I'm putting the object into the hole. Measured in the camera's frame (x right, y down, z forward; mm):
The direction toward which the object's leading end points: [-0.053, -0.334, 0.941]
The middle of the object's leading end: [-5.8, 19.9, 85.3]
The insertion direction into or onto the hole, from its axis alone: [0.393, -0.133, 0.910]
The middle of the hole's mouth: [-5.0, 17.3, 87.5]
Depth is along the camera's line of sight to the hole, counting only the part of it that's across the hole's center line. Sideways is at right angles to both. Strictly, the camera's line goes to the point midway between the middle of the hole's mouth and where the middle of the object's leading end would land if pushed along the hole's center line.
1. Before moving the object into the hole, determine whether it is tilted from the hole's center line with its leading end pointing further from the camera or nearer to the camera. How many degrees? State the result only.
Further, 13°

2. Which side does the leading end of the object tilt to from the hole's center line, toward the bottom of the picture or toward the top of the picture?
Up

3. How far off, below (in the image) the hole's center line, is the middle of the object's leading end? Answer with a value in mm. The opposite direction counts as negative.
2
